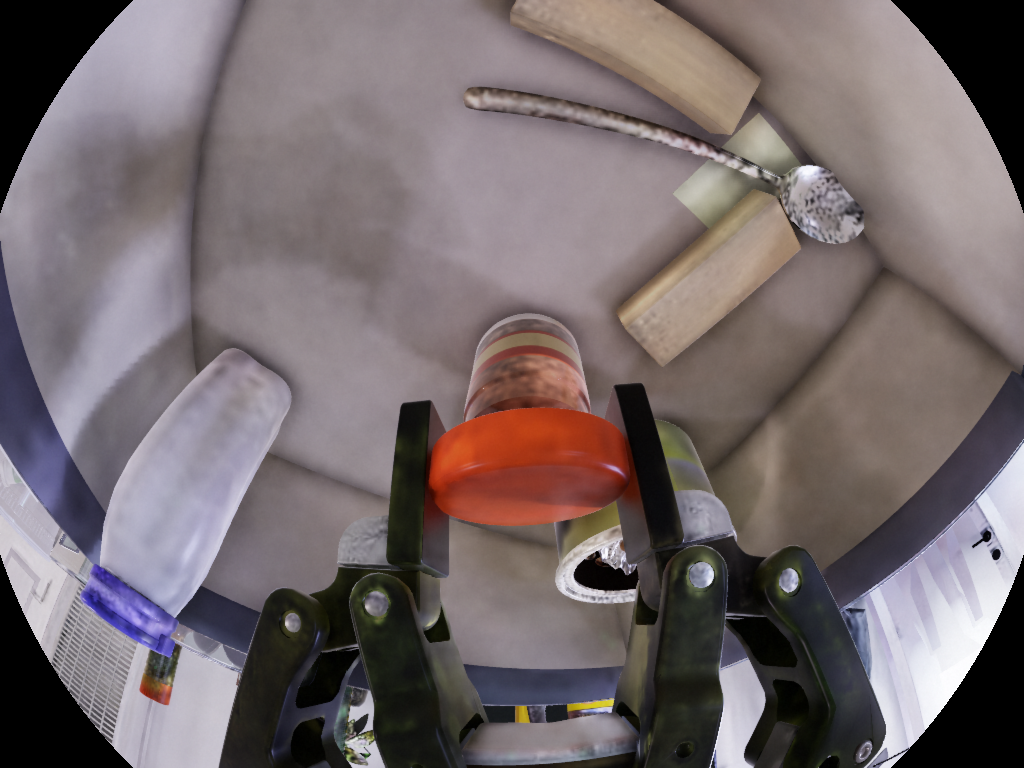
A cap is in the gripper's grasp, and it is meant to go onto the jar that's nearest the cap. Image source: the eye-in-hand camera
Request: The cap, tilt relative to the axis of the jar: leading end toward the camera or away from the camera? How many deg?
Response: Toward, 17°
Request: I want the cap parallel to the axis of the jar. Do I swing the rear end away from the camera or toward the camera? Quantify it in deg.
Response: Toward, 17°
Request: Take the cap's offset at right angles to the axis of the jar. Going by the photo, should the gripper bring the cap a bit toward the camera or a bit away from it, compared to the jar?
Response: A bit away from the camera, 19.9 mm.
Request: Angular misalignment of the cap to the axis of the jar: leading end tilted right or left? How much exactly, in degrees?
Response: Left, 1°
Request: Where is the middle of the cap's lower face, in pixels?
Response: (528, 458)
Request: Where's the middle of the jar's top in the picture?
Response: (527, 447)
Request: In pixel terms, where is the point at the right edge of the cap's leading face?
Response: (622, 450)
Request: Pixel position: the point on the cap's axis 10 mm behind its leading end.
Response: (531, 500)
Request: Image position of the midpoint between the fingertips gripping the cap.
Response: (523, 408)
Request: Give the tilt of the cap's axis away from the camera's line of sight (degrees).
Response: 65°
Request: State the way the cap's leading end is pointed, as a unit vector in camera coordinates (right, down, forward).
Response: [-0.04, -0.81, 0.59]
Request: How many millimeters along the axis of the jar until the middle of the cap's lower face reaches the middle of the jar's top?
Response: 22.1 mm
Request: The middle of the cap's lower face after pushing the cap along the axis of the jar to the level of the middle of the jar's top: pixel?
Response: (525, 396)
